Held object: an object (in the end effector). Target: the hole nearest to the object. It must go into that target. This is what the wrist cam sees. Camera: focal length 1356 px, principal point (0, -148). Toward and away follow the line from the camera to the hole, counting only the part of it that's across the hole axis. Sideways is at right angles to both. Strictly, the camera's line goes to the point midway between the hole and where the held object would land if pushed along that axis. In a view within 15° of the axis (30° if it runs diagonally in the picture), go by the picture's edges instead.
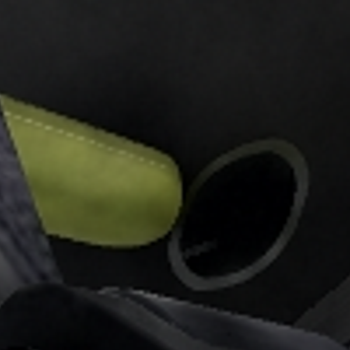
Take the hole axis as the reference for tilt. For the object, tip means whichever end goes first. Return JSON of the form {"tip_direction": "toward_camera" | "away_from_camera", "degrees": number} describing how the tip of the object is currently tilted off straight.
{"tip_direction": "toward_camera", "degrees": 5}
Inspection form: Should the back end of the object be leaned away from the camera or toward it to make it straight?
The back end should be leaned 5° toward the camera.
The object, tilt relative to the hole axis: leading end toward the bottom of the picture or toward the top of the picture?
Down
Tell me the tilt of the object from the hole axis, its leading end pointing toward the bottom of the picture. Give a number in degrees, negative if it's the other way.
22
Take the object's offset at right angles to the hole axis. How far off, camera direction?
7 mm too far from the camera.
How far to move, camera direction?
7 mm toward the camera.
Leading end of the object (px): (156, 206)
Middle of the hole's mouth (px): (236, 215)
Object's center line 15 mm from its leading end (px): (46, 175)
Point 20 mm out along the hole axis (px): (117, 254)
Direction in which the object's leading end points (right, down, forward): [0.76, 0.34, 0.55]
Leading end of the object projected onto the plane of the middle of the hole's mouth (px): (167, 203)
